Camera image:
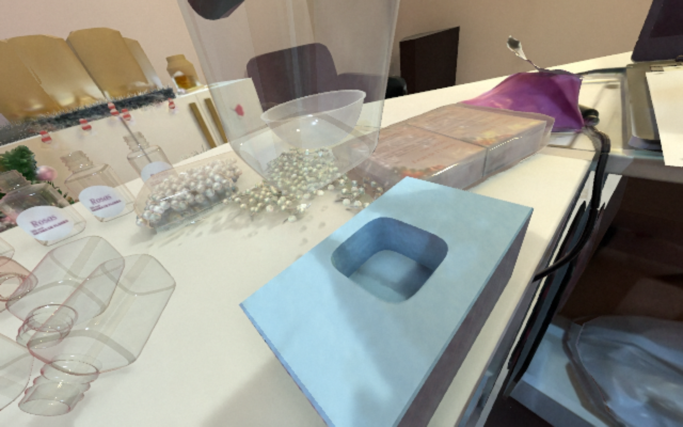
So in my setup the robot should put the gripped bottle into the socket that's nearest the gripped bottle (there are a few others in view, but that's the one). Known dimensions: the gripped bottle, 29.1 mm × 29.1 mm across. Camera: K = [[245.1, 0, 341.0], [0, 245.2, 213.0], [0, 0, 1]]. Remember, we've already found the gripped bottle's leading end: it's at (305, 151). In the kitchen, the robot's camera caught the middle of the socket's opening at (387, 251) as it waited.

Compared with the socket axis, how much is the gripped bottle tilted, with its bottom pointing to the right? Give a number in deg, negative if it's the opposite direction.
-10
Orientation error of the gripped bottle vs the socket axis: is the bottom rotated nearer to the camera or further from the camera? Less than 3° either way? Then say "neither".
further
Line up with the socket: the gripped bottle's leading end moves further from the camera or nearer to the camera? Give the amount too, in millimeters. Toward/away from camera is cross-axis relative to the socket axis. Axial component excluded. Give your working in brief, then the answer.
Bottom at (305, 151), socket at (387, 251)
Gap along the axis ≈ 37.6 mm
Pushed straight in, it lands at (334, 256)
Its miss has a component of 4.4 px further from the camera
Scale that way ≈ 2.17 px/mm
Offset = 4.4 / 2.17 = 2.0 mm
Final answer: nearer, 2.0 mm
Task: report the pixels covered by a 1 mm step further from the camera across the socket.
2.2
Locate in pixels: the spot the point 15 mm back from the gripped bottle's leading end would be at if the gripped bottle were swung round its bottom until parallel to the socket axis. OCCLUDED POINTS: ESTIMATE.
(286, 84)
